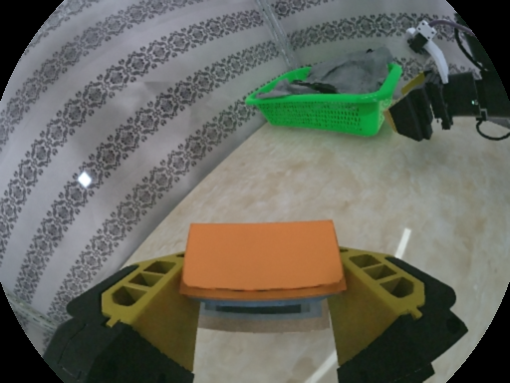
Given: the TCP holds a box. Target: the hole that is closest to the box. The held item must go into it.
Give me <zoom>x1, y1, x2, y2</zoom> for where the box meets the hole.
<zoom>210, 173, 420, 383</zoom>
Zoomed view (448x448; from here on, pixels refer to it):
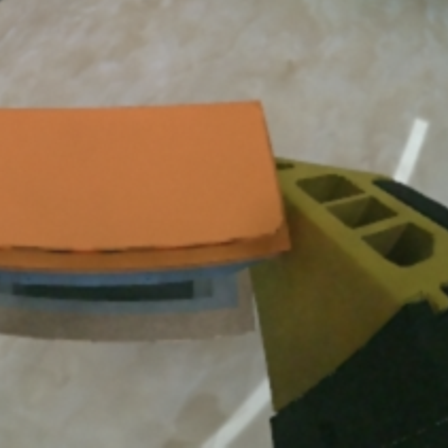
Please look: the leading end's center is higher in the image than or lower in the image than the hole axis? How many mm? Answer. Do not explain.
Higher, 2 mm
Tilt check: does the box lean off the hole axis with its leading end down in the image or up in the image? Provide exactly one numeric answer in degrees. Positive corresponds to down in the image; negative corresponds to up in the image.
1
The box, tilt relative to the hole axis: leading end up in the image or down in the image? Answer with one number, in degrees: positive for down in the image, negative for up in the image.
1
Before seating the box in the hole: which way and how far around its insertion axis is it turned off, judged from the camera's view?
counterclockwise 2°
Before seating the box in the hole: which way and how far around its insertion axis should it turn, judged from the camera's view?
clockwise 2°
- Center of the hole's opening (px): [101, 244]
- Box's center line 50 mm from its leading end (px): [111, 178]
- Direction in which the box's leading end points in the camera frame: [0.04, 0.63, 0.78]
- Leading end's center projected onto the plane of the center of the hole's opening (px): [111, 237]
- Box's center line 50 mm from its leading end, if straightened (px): [111, 180]
